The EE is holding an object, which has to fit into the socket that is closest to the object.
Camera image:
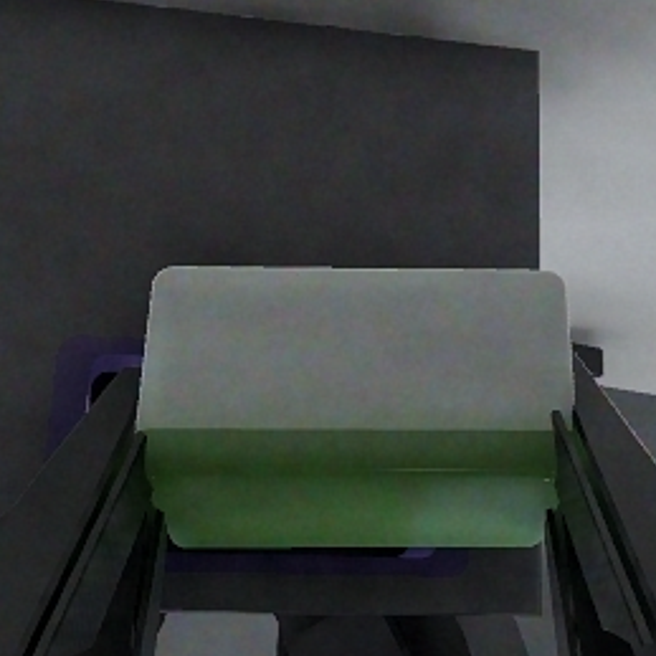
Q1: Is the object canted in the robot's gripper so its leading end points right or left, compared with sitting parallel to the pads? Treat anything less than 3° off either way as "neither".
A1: neither
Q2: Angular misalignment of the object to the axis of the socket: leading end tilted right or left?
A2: right
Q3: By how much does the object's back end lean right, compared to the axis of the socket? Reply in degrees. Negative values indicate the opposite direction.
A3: -11
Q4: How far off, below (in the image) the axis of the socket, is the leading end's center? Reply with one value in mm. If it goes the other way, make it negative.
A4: 0.5
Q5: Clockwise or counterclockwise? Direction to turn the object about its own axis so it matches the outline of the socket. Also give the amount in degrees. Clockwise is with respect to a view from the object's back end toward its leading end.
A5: 0°
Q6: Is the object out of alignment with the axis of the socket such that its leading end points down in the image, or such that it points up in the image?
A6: down
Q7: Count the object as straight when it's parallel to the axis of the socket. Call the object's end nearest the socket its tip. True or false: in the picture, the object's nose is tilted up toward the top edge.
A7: False
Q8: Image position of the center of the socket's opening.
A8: (266, 456)
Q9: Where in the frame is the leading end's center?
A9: (359, 457)
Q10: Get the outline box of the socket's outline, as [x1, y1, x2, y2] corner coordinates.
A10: [70, 353, 441, 558]
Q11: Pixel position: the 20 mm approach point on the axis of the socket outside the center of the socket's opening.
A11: (284, 446)
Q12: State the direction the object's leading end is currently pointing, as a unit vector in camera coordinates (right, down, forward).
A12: [-0.06, 0.54, 0.84]
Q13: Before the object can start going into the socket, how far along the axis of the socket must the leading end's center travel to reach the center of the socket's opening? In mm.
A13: Unclear from nearly end-on: probably 2 to 23 mm. A look from the side would help.
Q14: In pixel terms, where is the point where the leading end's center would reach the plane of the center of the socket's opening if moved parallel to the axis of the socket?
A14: (349, 461)
